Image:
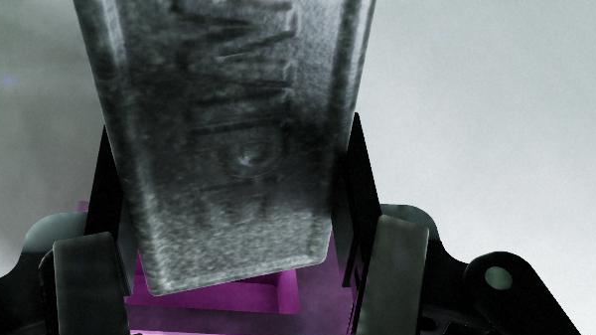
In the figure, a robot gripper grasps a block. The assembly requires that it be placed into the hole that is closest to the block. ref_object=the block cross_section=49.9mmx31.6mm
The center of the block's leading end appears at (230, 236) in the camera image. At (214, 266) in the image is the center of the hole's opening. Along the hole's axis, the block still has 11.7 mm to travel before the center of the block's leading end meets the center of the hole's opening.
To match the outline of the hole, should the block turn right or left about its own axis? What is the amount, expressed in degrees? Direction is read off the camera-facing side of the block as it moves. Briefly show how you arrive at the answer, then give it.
Across its leading end, its midline runs from (144, 252) to (311, 221)
Matched to the hole, that would run from (144, 237) to (314, 234)
So it's rolled about 11° right
Answer: left, 11°
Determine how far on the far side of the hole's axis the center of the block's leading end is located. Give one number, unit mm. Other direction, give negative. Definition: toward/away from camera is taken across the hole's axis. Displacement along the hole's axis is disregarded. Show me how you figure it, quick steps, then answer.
Leading end at (230, 236), hole at (214, 266)
Gap along the axis ≈ 11.7 mm
Pushed straight in, it lands at (224, 263)
Its miss has a component of 4.8 px away from the camera
Scale that way ≈ 2.43 px/mm
Offset = 4.8 / 2.43 = 2.0 mm
Answer: 2.0
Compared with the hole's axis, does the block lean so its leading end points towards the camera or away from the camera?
away
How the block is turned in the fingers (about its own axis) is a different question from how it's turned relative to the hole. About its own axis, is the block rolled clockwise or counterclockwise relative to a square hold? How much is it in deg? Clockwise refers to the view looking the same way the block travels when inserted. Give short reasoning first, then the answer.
Across its leading end, its midline runs from (144, 252) to (311, 221)
Square in the fingers, that would run from (144, 238) to (314, 233)
So it's rolled about 11° counterclockwise
Answer: counterclockwise, 11°
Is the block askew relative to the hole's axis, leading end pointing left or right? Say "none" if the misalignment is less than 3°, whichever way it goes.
right
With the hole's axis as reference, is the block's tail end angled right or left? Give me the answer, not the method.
left
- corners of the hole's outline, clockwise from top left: (134, 222), (290, 236), (301, 314), (120, 303)
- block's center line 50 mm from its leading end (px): (225, 112)
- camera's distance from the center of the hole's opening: 18.0 cm
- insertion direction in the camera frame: [-0.21, 0.77, 0.60]
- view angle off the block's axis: 34°
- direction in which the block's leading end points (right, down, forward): [-0.06, 0.64, 0.77]
